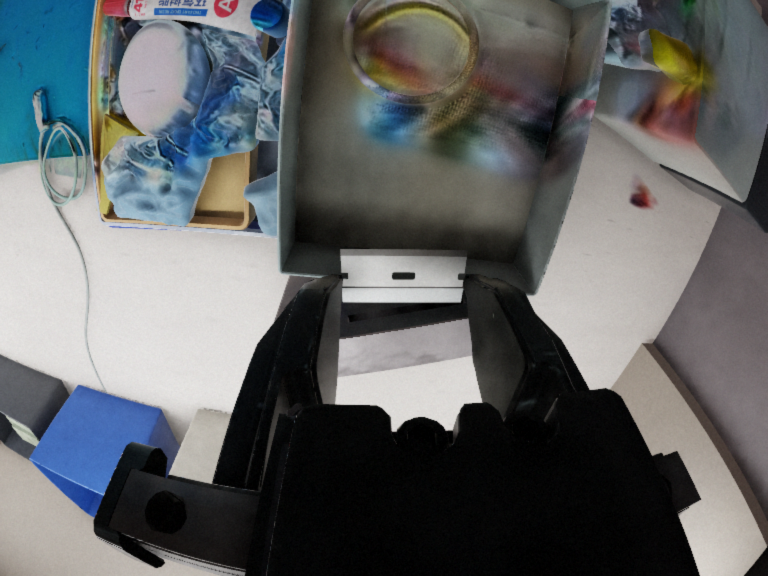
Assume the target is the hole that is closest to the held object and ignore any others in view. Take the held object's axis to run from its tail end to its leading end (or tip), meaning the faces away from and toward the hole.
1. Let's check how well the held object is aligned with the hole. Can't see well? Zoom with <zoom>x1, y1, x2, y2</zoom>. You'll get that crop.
<zoom>300, 210, 530, 440</zoom>
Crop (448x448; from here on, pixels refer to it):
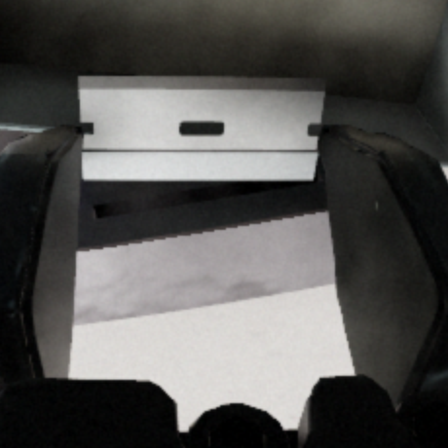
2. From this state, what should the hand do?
Swing the held object's tail end 9.4° left, pivoting on its leading end. Turn it 3.1° counterclockwise, as seen from its tail end. Shift the held object 5.3 mm farther from the camera. Then slide it straight in.
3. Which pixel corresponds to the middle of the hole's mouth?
(207, 193)
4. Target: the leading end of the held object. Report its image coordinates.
(199, 179)
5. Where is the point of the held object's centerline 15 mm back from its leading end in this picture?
(203, 101)
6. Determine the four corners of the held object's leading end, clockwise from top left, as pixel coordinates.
(83, 177), (311, 178), (312, 181), (83, 181)
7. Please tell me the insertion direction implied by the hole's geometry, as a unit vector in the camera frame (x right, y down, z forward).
[0.15, 0.83, 0.53]
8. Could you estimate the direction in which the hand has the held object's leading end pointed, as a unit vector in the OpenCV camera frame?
[-0.01, 0.84, 0.55]
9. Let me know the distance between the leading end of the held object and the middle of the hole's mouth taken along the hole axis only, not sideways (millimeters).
7.1 mm
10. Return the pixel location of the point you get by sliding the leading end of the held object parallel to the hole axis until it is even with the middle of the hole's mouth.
(204, 212)
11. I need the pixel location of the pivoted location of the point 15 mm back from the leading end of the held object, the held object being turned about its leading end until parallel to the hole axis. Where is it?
(187, 102)
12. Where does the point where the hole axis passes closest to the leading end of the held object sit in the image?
(202, 161)
